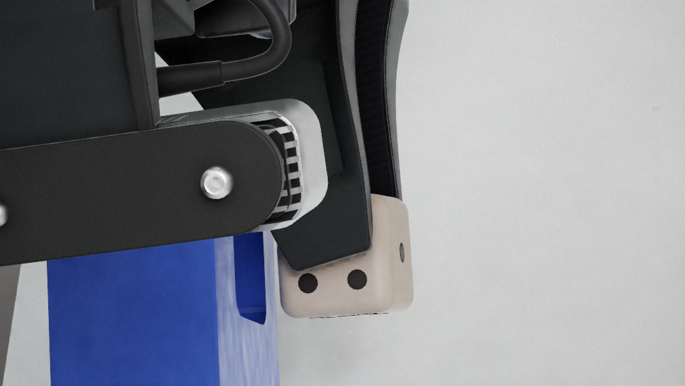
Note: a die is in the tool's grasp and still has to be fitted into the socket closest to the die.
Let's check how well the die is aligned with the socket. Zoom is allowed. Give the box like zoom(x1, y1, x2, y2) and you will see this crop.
zoom(150, 76, 460, 386)
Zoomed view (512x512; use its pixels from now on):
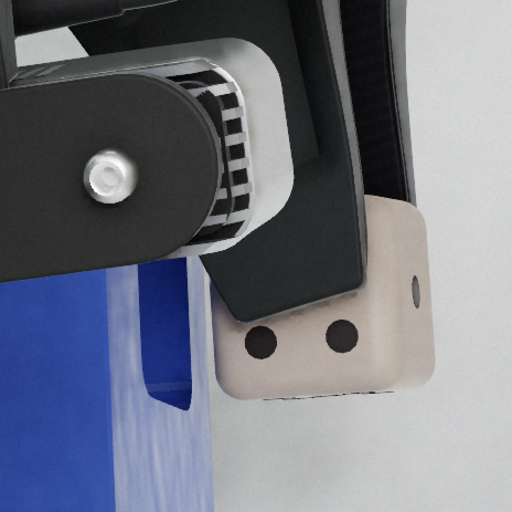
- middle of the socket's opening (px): [163, 292]
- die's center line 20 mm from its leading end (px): [352, 296]
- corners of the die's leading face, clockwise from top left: [199, 215], [245, 222], [257, 394], [211, 394]
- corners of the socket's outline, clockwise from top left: [133, 164], [183, 196], [193, 414], [142, 394]
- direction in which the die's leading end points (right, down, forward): [-0.97, 0.08, 0.24]
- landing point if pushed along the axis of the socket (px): [166, 311]
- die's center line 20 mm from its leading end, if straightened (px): [354, 297]
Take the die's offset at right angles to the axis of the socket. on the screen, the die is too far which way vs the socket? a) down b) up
a
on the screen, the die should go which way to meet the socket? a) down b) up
b
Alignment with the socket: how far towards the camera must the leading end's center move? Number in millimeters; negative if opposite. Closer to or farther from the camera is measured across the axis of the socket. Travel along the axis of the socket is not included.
+0.9
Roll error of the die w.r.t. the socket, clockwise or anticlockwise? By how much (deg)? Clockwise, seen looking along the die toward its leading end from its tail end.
anticlockwise, 5°
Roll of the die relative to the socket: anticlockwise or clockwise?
anticlockwise
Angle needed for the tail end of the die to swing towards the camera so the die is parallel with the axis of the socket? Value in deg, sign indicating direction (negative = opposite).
-3
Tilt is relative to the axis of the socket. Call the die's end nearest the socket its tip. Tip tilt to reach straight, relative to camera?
3° toward the camera.
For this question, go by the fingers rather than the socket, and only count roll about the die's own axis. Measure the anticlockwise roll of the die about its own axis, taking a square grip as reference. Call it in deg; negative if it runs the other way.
+2
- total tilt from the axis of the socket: 3°
